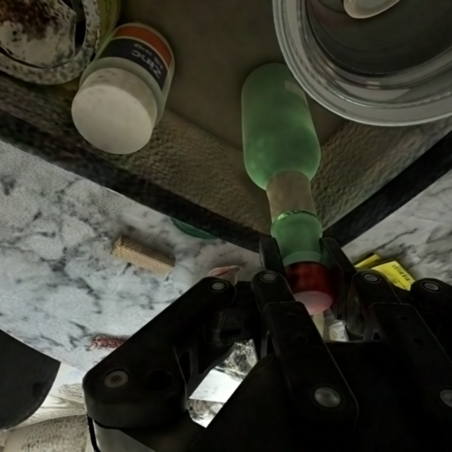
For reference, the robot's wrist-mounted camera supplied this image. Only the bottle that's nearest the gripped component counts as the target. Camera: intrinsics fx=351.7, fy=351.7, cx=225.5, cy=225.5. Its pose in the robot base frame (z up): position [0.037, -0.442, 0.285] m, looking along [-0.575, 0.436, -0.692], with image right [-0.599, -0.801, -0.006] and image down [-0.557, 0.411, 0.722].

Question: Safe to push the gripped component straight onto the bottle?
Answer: No. Swing the gripped component's tail end 3.2 deg toward the camera, pivoting on its leading end. Move the gripped component 1 mm right and 9 mm away from the camera. Then slide it straight on.
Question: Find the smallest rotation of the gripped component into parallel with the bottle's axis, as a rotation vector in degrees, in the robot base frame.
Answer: [1, 3, 0]
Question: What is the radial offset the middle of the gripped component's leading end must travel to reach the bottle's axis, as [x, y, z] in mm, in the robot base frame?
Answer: [-8.7, 2.0, 0.0]
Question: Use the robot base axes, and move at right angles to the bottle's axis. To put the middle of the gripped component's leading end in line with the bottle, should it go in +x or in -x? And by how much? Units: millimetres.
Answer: 9 mm -x
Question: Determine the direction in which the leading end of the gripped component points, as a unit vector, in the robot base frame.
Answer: [0.05, -0.02, -1.00]
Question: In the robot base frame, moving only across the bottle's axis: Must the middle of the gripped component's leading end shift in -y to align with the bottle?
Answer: no
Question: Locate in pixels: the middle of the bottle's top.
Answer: [302, 264]
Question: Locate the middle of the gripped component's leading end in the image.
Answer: [301, 276]
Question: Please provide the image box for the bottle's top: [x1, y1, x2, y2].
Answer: [279, 250, 325, 278]
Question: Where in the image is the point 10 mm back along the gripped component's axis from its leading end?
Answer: [305, 296]
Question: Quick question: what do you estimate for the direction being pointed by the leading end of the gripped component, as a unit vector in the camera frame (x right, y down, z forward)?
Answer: [-0.01, -0.76, 0.65]
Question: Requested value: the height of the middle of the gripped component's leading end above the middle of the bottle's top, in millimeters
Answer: 12
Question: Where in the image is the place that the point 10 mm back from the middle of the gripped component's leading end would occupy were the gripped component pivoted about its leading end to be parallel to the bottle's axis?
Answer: [304, 295]
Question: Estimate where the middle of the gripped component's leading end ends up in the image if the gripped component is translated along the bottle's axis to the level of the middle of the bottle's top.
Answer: [297, 254]
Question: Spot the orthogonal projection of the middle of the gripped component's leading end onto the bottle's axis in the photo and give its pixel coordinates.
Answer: [306, 286]
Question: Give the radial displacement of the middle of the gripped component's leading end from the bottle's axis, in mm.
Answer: 9
